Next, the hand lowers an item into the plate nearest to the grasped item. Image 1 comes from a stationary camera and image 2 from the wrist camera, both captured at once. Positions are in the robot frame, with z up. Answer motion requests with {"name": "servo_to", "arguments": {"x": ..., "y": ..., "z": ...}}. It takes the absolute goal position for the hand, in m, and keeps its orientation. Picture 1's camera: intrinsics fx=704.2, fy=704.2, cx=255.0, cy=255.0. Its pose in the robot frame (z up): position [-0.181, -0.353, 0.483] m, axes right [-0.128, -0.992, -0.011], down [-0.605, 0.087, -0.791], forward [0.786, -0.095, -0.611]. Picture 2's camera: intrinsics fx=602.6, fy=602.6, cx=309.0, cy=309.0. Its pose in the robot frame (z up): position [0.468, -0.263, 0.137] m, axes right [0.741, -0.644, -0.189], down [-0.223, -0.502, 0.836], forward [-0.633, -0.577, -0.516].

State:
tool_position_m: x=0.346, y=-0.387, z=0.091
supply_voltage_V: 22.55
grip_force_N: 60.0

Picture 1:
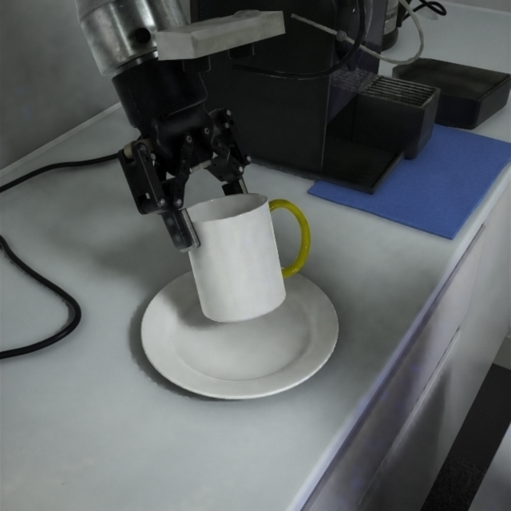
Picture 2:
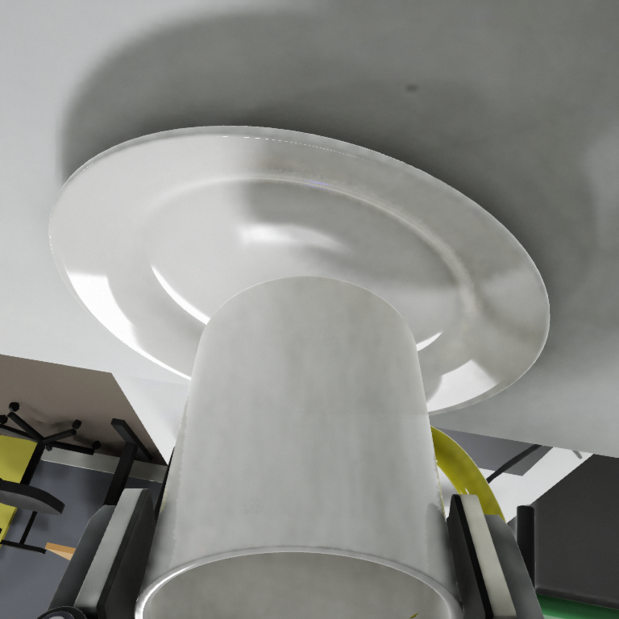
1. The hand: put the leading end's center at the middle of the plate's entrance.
{"name": "servo_to", "arguments": {"x": 0.338, "y": -0.381, "z": 0.076}}
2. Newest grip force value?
60.0 N
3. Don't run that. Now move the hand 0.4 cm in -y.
{"name": "servo_to", "arguments": {"x": 0.346, "y": -0.391, "z": 0.091}}
